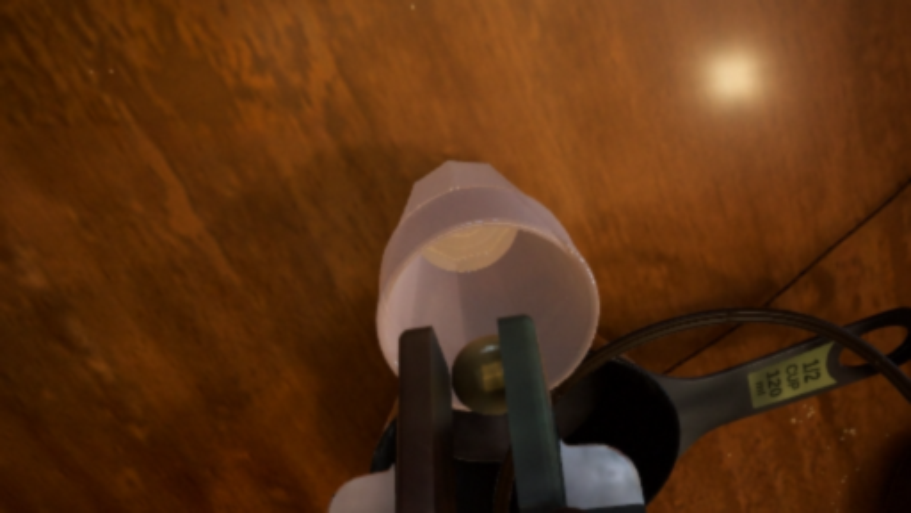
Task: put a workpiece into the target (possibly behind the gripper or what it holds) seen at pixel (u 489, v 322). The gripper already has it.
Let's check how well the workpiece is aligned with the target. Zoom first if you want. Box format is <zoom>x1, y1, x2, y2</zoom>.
<zoom>250, 110, 650, 510</zoom>
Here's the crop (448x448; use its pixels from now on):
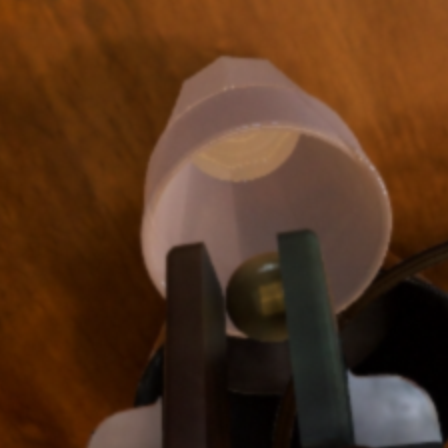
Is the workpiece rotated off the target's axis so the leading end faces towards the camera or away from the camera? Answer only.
Away
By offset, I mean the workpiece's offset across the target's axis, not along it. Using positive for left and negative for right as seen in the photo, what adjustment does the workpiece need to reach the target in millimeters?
-2.0 mm
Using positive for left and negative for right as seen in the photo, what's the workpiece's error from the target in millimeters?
+2.0 mm
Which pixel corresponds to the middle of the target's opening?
[268, 238]
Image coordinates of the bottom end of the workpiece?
[269, 287]
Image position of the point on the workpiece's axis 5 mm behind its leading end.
[273, 302]
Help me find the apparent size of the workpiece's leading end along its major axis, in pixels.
88
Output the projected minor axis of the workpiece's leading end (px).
76
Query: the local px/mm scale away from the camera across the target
4.2
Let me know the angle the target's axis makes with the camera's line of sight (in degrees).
32
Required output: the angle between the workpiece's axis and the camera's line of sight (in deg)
32
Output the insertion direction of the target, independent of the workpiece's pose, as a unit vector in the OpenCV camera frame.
[-0.09, -0.44, 0.89]
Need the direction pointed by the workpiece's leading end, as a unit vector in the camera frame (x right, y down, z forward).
[-0.10, -0.38, 0.92]
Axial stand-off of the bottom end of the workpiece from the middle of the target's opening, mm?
17.0 mm
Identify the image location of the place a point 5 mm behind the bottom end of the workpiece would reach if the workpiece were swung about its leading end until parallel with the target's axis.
[273, 303]
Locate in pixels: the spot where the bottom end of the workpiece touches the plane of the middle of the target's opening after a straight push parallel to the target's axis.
[258, 239]
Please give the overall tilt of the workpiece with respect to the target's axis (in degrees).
4
